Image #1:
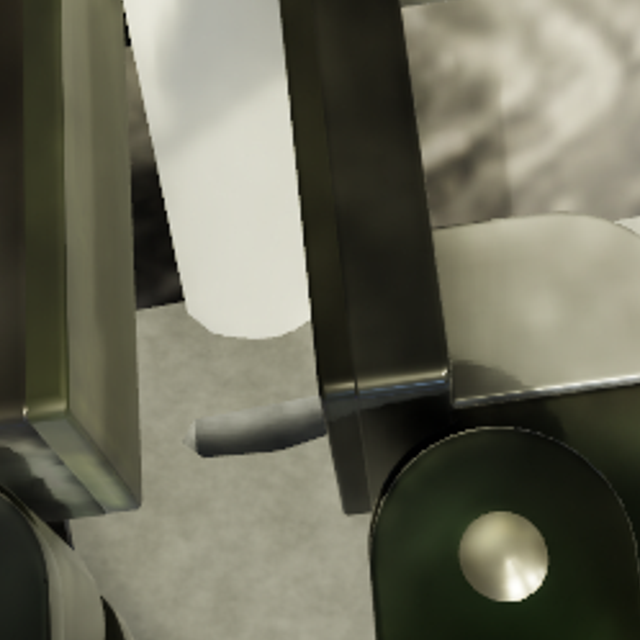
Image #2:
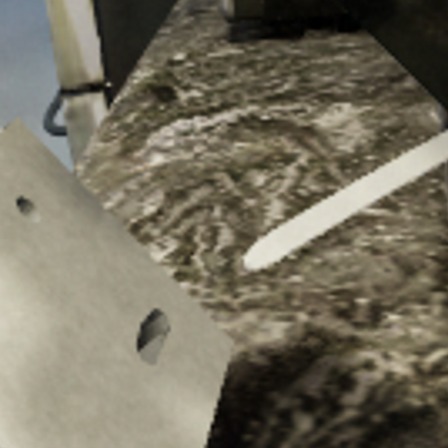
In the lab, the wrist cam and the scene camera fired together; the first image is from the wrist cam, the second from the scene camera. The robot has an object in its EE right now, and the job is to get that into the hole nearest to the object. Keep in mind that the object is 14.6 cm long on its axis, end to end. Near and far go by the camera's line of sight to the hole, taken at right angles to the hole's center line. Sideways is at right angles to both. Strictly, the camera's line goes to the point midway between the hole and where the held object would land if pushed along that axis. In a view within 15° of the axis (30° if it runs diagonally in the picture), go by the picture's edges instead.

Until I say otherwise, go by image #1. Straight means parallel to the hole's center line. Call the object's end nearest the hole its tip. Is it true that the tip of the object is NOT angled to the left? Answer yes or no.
yes
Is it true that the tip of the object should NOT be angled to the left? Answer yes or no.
no
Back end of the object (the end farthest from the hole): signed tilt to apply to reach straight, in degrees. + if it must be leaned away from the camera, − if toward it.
-5°
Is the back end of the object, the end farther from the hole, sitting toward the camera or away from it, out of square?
Away from it
